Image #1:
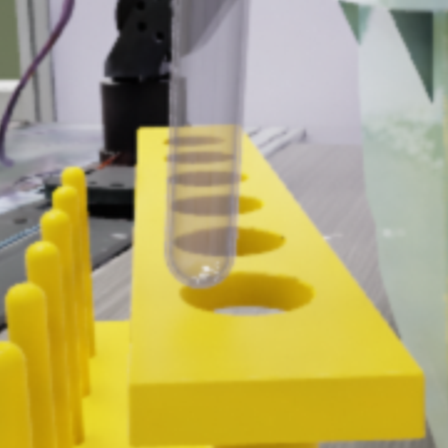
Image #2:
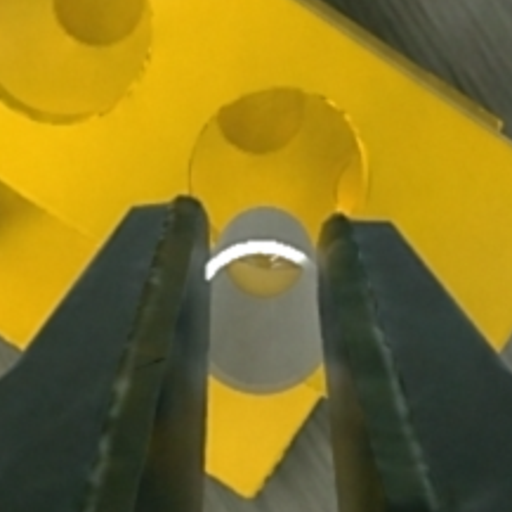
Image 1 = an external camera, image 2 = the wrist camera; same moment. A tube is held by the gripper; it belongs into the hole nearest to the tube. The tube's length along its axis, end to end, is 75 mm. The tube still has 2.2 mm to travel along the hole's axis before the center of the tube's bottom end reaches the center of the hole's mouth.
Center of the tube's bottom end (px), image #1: (198, 287)
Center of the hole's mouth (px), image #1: (246, 291)
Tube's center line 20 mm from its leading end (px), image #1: (204, 164)
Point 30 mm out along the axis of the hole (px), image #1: (245, 111)
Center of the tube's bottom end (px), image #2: (264, 252)
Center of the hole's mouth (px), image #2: (280, 177)
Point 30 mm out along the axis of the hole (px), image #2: (292, 220)
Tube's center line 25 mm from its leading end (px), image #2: (264, 268)
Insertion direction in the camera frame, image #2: [-0.04, -0.02, 1.00]
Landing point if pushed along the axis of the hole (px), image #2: (264, 248)
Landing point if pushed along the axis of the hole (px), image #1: (198, 300)
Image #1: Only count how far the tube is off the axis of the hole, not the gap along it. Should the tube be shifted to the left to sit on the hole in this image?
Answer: No
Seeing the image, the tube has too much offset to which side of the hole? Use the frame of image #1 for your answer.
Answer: The left
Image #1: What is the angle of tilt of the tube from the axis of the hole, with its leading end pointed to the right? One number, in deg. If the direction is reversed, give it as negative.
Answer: -4
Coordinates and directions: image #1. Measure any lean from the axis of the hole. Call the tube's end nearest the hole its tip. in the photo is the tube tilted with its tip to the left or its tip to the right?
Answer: left
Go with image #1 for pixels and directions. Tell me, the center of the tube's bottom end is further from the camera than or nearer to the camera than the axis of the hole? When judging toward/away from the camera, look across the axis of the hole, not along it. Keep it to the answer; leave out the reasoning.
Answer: Nearer
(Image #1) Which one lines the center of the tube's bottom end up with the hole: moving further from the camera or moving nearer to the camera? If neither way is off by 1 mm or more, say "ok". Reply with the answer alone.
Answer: Further
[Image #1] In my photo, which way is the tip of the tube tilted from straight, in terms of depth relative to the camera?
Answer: Toward the camera
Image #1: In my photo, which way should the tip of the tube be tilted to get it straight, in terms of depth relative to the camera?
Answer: Away from the camera
